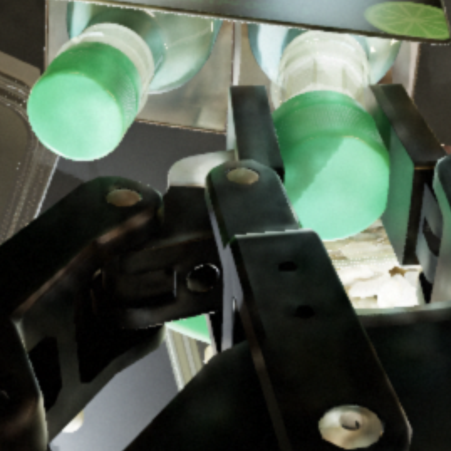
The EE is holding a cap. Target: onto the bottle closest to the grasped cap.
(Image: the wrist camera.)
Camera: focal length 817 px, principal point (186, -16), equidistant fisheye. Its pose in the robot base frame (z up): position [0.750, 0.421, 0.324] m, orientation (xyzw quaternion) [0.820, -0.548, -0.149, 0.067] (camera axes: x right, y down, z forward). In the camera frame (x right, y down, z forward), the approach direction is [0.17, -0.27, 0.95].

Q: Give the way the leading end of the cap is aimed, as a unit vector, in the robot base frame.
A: [-0.08, 0.14, -0.99]
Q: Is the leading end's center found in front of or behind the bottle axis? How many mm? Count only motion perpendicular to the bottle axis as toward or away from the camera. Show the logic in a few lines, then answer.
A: Leading end at (318, 143), bottle at (322, 122)
Gap along the axis ≈ 17.0 mm
Pushed straight on, it lands at (320, 109)
Its miss has a component of 12.8 px toward the viewer
Scale that way ≈ 3.95 px/mm
Offset = 12.8 / 3.95 = 3.2 mm
=> In front, 3.2 mm
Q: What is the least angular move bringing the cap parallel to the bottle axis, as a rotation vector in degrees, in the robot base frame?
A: [-8, -4, 0]
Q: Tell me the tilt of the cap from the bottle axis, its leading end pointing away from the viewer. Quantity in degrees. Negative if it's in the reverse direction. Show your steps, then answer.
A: Leading end at (318, 143)
10 mm back along its center line: (325, 165)
If it were straight, that would be at (317, 166)
The difference has a component of 0.7 px toward the viewer
At about 4.42 px/mm, that's 0.7 / 4.42 = 0.2 mm
Its back end leans asin(0.2 / 10) = 1° that way, so its leading end points away from the viewer
=> 1
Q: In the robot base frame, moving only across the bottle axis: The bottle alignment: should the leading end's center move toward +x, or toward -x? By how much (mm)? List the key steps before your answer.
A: Move to the right ≈ 0.6 mm, along [0.38, -0.92, 0.00]
Move away from the viewer ≈ 3.2 mm, along [-0.92, -0.38, 0.00]
x: 0.6 × 0.38 + 3.2 × -0.92 = -2.7 mm
=> -x, 2.7 mm
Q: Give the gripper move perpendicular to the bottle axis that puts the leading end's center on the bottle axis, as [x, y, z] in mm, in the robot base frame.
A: [-2.7, -1.8, 0.0]
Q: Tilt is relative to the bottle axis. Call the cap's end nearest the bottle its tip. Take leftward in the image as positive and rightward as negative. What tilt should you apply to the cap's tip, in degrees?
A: -9°
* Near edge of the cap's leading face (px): (320, 89)
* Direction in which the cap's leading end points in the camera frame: [0.01, -0.26, 0.97]
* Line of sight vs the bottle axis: 25°
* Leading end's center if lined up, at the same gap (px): (320, 157)
